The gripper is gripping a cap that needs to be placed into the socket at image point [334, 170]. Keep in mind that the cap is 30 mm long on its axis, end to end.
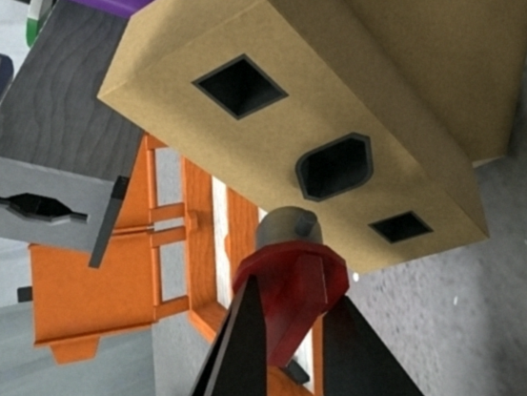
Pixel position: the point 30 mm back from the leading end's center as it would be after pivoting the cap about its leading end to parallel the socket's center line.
[280, 350]
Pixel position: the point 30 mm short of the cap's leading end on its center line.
[295, 334]
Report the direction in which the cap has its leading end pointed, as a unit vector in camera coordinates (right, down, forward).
[-0.11, -0.55, 0.83]
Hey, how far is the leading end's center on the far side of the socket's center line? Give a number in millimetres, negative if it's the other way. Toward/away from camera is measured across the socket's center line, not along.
+6.8
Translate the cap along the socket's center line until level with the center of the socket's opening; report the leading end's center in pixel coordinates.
[290, 183]
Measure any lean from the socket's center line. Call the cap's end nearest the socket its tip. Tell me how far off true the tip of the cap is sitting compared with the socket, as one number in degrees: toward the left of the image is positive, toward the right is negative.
6°
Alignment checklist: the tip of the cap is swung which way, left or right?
left
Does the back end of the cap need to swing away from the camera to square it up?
Yes
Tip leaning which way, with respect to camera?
Away from the camera.
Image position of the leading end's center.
[287, 224]
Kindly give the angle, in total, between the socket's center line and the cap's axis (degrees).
15°
